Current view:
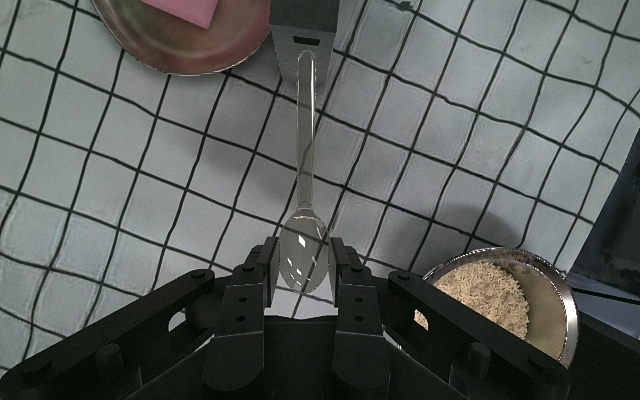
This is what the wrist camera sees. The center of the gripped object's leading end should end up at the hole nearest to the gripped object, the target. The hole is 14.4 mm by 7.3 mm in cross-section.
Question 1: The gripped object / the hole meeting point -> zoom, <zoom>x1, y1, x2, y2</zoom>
<zoom>250, 20, 370, 140</zoom>
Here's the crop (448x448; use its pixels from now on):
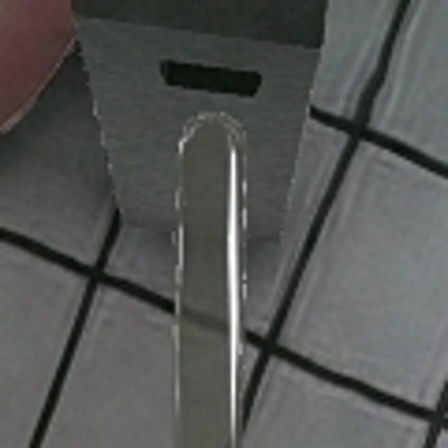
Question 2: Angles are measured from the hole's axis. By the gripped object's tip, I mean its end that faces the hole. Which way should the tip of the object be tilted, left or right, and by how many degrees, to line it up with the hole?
Right, 5 degrees
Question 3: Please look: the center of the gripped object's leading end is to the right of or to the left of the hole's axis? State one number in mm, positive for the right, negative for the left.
0.7
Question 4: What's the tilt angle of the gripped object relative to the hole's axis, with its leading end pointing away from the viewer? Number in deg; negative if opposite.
-1
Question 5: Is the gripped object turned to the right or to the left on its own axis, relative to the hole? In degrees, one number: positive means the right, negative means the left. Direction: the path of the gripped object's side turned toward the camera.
1
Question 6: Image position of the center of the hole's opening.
(210, 79)
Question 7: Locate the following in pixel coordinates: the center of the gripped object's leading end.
(212, 115)
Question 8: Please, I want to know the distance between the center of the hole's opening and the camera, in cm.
16.5 cm
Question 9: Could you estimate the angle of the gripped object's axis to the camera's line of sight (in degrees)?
68
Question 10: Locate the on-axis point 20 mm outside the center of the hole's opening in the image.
(196, 226)
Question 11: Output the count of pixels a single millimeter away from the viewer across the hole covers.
3.4
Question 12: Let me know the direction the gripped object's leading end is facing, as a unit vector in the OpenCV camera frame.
[0.02, -0.99, -0.11]
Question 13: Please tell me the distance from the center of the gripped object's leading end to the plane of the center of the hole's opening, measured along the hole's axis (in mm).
3.4
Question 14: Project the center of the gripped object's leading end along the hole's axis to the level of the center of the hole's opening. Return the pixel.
(215, 90)
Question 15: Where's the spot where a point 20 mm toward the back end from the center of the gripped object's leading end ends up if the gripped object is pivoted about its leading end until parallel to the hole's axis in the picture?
(198, 258)
